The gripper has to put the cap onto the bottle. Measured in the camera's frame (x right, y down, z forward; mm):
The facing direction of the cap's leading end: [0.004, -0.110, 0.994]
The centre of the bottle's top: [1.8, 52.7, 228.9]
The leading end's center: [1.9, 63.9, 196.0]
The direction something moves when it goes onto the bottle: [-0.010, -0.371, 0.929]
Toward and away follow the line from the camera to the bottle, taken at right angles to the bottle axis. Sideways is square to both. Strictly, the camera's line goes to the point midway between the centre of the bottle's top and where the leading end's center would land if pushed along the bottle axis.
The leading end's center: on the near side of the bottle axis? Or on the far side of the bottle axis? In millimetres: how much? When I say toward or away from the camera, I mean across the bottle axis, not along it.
Near side, 1.8 mm
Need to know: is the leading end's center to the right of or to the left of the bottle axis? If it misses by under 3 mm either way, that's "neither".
neither
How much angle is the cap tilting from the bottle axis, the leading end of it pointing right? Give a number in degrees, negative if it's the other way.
0
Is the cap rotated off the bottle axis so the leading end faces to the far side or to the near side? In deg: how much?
Far side, 15 degrees
